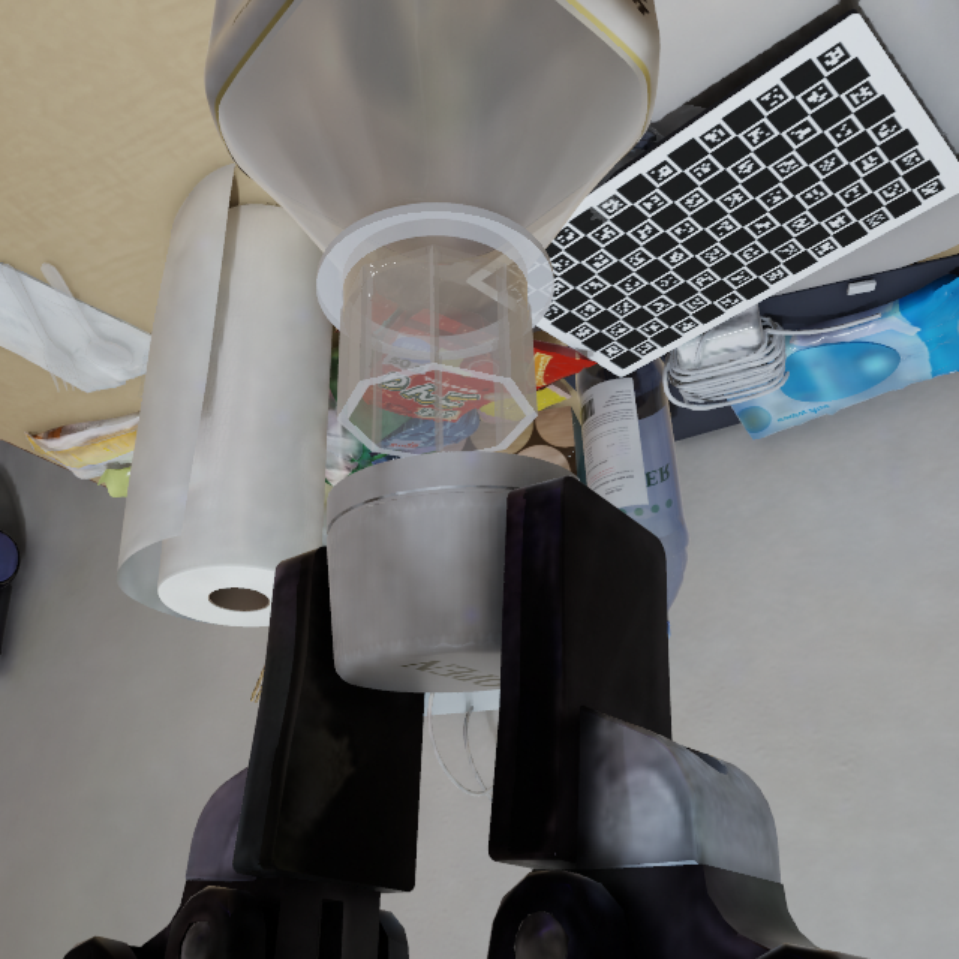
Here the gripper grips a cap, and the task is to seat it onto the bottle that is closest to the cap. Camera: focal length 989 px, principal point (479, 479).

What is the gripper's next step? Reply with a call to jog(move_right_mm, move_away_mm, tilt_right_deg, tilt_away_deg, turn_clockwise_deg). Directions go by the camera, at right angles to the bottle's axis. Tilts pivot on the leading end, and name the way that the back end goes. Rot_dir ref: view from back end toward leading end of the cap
jog(-2.1, 2.3, -1, -6, 0)

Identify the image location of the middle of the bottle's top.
(437, 417)

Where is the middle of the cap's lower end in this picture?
(455, 499)

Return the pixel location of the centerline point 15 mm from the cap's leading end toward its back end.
(461, 621)

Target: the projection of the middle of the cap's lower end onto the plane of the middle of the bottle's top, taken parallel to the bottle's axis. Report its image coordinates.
(453, 407)
